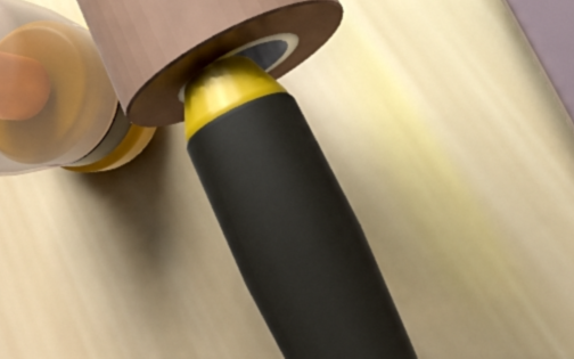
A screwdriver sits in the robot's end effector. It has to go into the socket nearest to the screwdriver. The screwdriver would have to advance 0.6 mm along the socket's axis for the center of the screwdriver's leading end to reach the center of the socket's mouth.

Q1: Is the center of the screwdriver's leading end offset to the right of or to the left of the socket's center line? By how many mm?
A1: 4.6 mm left

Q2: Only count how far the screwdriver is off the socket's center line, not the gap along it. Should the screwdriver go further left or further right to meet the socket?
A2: right

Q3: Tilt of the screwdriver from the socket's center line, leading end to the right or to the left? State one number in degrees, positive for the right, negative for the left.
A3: +1

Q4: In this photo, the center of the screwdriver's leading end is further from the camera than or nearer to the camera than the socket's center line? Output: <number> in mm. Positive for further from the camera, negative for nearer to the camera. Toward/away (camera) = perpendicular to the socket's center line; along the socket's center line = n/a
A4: -12.5

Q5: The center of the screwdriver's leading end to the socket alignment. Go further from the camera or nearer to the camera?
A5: further
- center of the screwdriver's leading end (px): [213, 67]
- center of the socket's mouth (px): [239, 69]
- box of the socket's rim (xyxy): [189, 39, 288, 97]
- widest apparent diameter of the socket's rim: 110 px
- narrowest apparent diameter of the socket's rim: 30 px
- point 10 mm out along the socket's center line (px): [260, 109]
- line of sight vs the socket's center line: 74°
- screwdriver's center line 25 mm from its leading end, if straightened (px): [270, 181]
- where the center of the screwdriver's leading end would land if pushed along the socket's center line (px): [212, 64]
